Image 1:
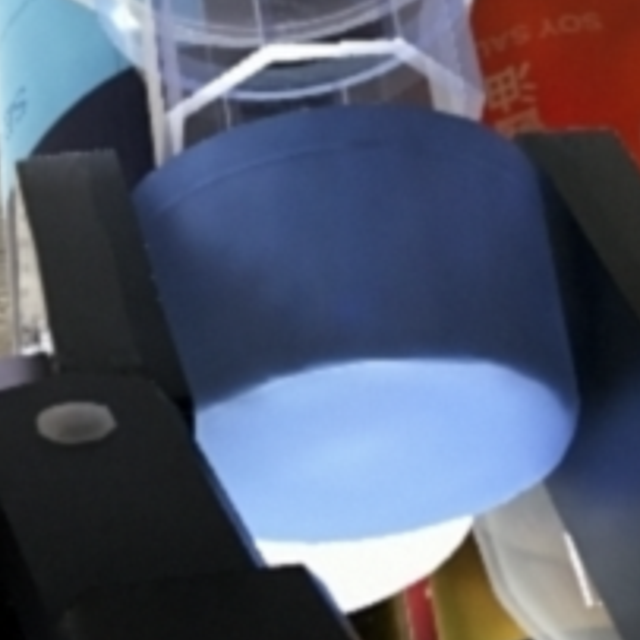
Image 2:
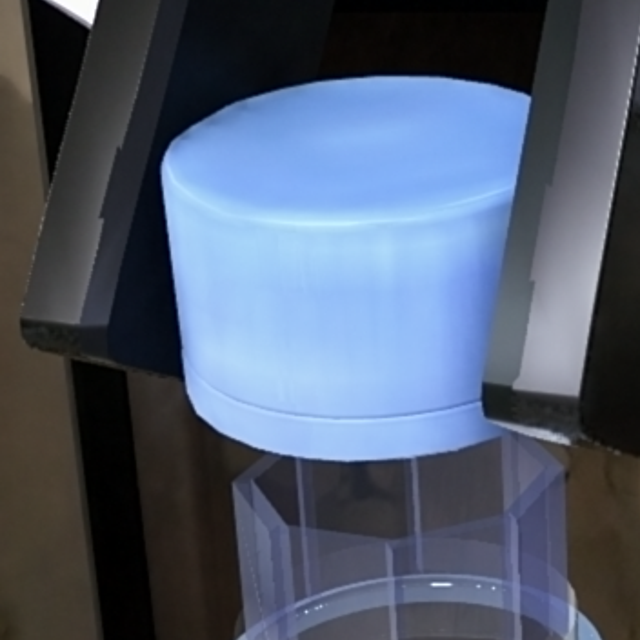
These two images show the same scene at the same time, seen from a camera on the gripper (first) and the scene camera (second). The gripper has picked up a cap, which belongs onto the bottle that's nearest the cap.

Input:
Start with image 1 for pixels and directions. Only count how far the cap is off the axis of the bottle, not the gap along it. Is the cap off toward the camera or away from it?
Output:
toward
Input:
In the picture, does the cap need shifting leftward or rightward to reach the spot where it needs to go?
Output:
It needs shifting rightward.
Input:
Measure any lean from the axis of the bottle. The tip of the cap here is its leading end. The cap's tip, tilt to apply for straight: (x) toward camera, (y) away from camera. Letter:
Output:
y
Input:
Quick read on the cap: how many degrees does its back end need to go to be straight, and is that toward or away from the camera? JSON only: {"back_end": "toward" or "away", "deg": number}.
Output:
{"back_end": "toward", "deg": 5}
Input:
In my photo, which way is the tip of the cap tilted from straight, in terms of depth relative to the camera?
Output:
Toward the camera
